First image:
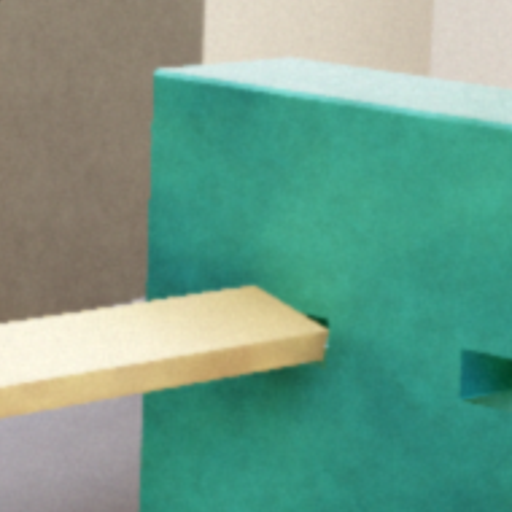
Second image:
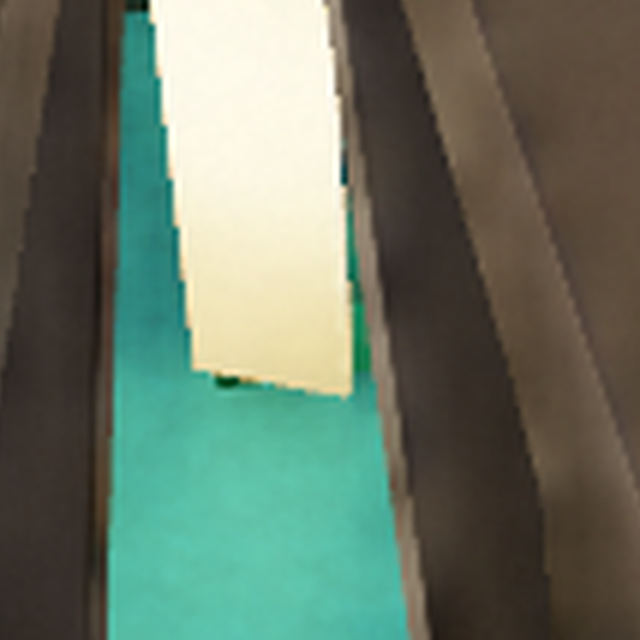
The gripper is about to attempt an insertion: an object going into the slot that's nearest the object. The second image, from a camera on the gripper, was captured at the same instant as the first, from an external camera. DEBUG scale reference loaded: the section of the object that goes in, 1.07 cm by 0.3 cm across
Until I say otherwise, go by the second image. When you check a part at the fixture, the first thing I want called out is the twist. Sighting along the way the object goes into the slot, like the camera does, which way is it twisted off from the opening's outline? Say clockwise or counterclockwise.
clockwise
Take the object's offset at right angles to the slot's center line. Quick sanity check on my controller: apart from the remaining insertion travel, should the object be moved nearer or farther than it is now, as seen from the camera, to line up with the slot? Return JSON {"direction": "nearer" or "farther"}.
{"direction": "farther"}
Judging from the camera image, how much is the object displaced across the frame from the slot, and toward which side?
2.0 mm toward the left
